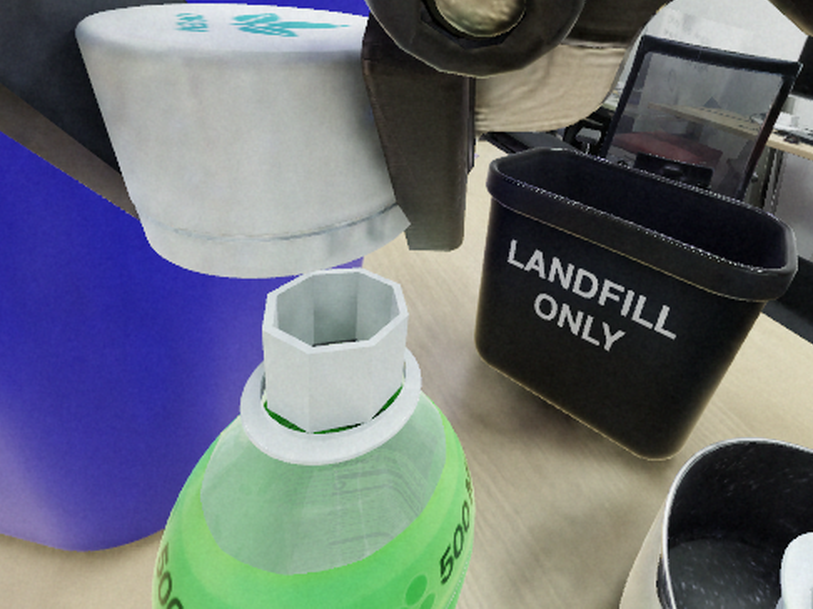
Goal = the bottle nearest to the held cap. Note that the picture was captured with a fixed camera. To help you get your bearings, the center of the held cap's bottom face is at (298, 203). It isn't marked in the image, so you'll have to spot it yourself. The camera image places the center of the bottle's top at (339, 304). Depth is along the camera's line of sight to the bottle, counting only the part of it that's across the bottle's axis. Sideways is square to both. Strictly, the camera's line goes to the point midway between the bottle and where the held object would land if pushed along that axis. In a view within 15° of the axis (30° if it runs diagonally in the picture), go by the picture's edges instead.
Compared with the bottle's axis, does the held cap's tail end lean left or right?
left
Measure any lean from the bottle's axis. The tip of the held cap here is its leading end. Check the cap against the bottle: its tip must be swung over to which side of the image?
Left
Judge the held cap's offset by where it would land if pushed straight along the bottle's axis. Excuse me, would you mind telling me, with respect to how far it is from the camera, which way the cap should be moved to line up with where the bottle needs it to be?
Farther from the camera
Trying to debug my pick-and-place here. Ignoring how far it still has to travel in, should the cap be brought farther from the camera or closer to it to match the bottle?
Farther
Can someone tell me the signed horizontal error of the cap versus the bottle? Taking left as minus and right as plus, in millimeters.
-5.4 mm
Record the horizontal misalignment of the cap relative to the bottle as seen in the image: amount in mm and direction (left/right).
5.4 mm left
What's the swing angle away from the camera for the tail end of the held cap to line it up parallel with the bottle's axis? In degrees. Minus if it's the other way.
4.4
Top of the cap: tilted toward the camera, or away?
Toward
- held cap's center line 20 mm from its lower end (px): (271, 31)
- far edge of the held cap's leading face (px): (302, 155)
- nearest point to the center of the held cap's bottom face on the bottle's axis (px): (342, 169)
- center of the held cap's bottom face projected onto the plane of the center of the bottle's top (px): (301, 359)
